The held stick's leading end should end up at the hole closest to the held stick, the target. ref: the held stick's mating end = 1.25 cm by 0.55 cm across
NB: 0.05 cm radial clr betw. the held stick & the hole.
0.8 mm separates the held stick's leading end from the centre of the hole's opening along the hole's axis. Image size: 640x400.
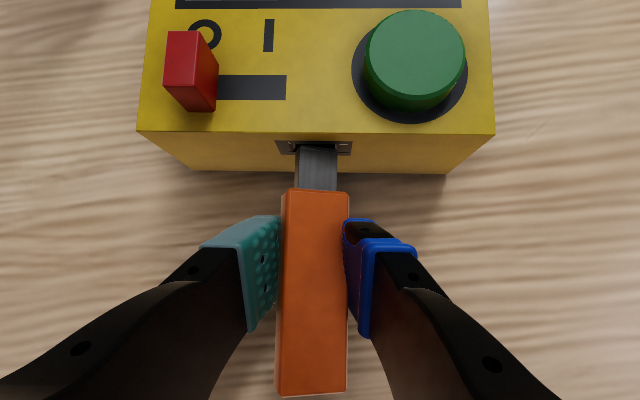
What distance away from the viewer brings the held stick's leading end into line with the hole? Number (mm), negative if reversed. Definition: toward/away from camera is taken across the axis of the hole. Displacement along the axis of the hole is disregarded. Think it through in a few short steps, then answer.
Leading end at [316, 148], hole at [314, 148]
Gap along the axis ≈ 0.8 mm
Pushed straight in, it lands at [316, 146]
Its miss has a component of 2.4 px toward the viewer
Scale that way ≈ 0.98 px/mm
Offset = 2.4 / 0.98 = 2.4 mm
=> 2.4
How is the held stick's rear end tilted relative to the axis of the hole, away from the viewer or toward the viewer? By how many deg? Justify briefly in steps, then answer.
If it were straight, the held stick would be seen about 72° from end-on
It's seen about 73° from end-on
Its rear end leans 73 - 72 = 1° away from the viewer, so its leading end points toward the viewer
=> 1 degree away
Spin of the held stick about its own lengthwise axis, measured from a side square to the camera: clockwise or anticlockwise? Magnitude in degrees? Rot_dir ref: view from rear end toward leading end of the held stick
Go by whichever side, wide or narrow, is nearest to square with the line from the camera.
15 degrees clockwise
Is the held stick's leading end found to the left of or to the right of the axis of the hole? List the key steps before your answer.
Leading end at [316, 148], hole at [314, 148]
Gap along the axis ≈ 0.8 mm
Pushed straight in, it lands at [316, 146]
Its miss has a component of 2.0 px to the right
Scale that way ≈ 3.11 px/mm
Offset = 2.0 / 3.11 = 0.6 mm
=> Right
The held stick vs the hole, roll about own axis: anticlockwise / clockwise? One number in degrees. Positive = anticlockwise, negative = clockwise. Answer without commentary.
-18
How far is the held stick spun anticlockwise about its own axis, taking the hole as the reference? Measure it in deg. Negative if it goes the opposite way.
-18
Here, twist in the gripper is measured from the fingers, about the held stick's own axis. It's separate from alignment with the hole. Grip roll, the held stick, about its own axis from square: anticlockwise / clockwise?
Clockwise
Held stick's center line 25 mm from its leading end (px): [314, 227]
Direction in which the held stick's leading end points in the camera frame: [0.02, -0.99, 0.16]
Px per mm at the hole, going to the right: 3.1
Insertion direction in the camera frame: [0.02, -0.98, 0.17]
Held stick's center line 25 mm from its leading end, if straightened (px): [314, 226]
